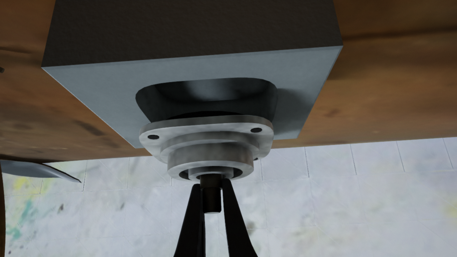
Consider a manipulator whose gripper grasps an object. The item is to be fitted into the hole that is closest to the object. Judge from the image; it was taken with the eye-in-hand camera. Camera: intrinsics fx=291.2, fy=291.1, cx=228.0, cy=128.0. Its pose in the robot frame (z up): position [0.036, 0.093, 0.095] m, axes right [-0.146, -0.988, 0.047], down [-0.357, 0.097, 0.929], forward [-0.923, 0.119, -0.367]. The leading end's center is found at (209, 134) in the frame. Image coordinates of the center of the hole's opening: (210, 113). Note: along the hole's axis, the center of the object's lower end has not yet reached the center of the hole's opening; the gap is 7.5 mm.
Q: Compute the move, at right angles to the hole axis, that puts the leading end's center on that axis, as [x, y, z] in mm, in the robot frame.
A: [7.3, -2.2, 0.0]
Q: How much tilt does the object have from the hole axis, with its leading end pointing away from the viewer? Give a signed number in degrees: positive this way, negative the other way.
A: 1
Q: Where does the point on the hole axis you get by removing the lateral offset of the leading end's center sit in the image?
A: (211, 128)
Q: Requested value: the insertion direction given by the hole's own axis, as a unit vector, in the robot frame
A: [0.00, 0.00, -1.00]
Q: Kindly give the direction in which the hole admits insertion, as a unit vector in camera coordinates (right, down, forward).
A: [-0.05, -0.93, 0.37]
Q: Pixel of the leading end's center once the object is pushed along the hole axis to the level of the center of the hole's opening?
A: (209, 120)
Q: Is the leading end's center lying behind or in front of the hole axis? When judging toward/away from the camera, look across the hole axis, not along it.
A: behind
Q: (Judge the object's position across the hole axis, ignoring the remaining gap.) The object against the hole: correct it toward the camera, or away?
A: toward the camera
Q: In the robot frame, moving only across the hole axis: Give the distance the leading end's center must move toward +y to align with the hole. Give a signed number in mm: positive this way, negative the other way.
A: -2.2
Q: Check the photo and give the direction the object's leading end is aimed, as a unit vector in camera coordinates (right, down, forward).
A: [-0.05, -0.93, 0.38]
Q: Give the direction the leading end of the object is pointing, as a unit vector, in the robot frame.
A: [-0.01, 0.01, -1.00]
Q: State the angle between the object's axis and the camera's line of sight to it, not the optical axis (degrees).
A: 69
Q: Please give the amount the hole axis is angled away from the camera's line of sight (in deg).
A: 65
